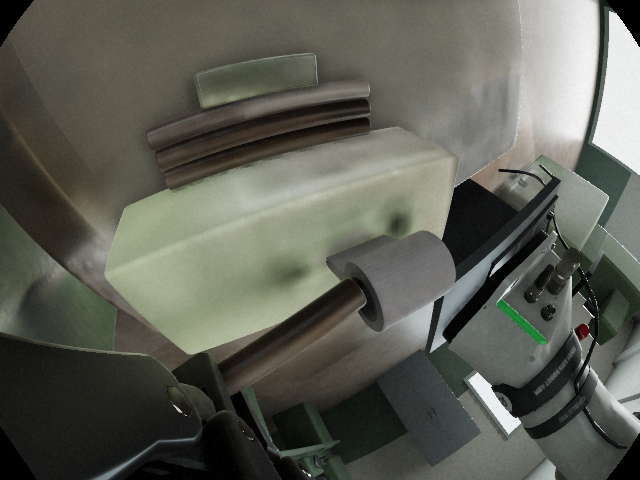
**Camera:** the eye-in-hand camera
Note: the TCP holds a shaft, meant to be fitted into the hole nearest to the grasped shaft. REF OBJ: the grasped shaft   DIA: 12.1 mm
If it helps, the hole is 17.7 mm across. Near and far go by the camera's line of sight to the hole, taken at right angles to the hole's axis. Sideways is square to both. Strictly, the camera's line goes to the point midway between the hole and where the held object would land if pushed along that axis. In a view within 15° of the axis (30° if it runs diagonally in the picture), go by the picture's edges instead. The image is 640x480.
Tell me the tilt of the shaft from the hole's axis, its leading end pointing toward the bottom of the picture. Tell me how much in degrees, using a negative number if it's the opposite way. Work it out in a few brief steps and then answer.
Leading end at [356, 290]
50 mm back along its center line: [239, 370]
If it were straight, that would be at [224, 344]
The difference has a component of 30.2 px toward the bottom of the picture
At about 2.94 px/mm, that's 30.2 / 2.94 = 10.3 mm
Its rear end leans asin(10.3 / 50) = 12° that way, so its leading end points toward the top of the picture
Final answer: -12

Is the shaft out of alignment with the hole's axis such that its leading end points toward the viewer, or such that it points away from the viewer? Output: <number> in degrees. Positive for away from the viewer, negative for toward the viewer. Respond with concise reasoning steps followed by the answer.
If it were straight, the shaft would be seen about 72° from end-on
It's seen about 72° from end-on
Its rear end leans 72 - 72 = 0°
Final answer: 0

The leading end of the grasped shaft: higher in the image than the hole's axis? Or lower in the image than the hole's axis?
higher

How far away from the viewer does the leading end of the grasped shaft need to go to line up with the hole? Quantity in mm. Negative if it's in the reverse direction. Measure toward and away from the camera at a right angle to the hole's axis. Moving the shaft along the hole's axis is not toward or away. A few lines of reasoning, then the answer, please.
Leading end at [356, 290], hole at [362, 297]
Gap along the axis ≈ 3.2 mm
Pushed straight in, it lands at [364, 286]
Its miss has a component of 6.3 px toward the viewer
Scale that way ≈ 0.88 px/mm
Offset = 6.3 / 0.88 = 7.2 mm
Final answer: 7.2

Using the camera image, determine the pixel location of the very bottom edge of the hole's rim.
[371, 318]

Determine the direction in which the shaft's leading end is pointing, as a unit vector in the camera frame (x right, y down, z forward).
[0.80, -0.51, 0.30]

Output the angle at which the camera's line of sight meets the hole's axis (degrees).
71°
